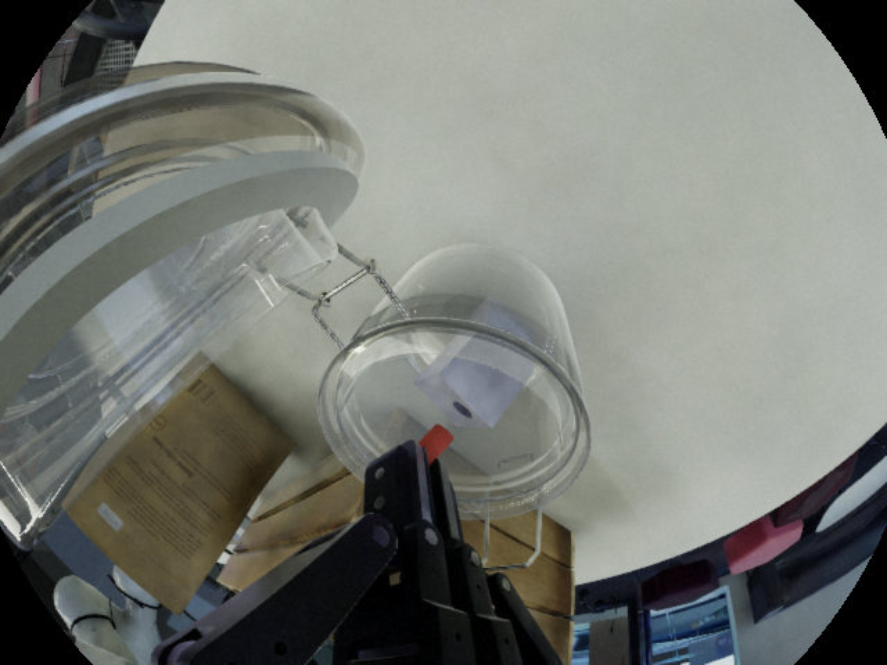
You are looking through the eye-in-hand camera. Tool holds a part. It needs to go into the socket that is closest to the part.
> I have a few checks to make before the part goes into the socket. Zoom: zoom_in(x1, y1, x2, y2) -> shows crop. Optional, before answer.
zoom_in(370, 380, 510, 520)
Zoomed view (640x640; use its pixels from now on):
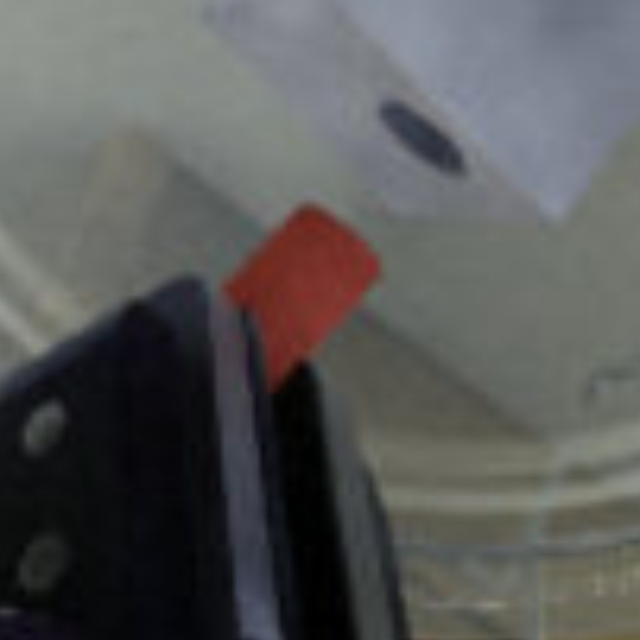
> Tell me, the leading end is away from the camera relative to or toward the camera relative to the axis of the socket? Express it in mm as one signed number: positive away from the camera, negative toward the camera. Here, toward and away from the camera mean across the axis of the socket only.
2.6
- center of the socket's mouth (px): (421, 138)
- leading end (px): (343, 236)
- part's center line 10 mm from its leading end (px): (268, 322)
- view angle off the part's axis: 77.5°
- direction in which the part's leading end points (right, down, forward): [0.64, -0.65, 0.42]
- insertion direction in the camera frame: [0.63, -0.65, 0.43]
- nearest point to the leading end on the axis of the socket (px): (345, 228)
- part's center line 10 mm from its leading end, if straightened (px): (269, 322)
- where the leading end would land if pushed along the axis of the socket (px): (419, 147)
